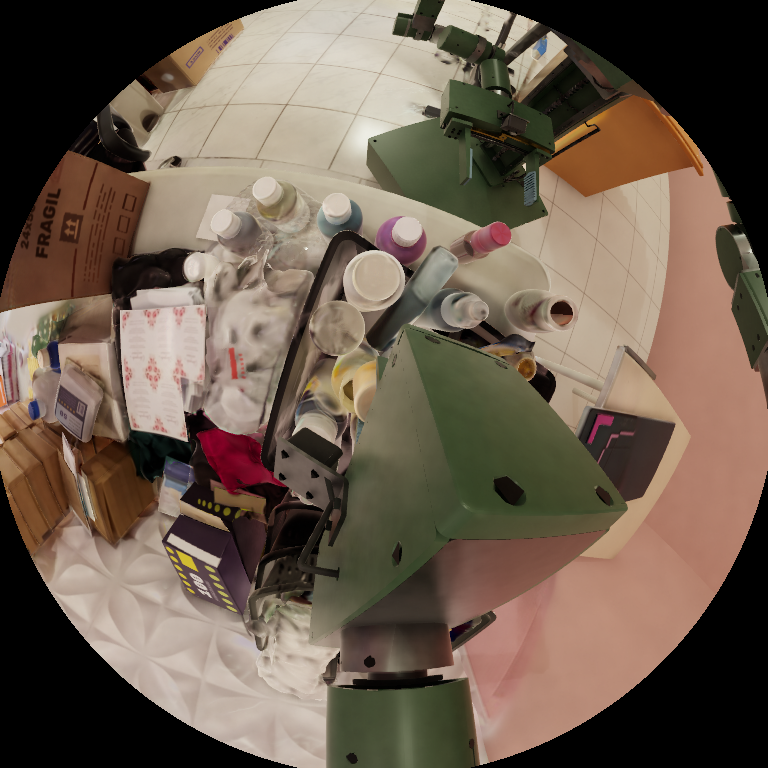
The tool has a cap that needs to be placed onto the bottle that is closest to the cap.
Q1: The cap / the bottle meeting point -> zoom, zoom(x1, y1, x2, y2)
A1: zoom(320, 310, 450, 440)
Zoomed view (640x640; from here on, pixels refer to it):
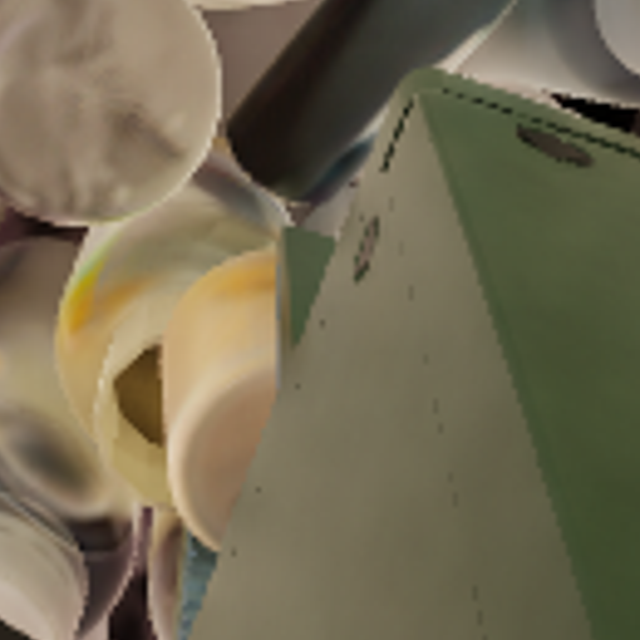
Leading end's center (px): (283, 355)
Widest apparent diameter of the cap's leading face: 244 px
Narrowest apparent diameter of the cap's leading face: 208 px
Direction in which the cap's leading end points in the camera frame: [-0.13, -0.51, 0.85]

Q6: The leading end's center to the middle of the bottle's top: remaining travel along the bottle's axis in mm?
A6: Can't tell exactly from this far: probably 0 to 20 mm. A closer look would settle it.
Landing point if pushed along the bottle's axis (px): (280, 341)

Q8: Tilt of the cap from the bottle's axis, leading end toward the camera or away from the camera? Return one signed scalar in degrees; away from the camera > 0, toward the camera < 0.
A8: -14

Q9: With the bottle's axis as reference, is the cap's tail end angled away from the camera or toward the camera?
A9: Away

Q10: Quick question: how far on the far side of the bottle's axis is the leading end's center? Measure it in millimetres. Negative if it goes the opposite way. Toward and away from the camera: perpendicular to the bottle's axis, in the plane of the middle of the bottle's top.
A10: -13

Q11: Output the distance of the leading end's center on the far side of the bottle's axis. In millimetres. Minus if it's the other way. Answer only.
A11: -13
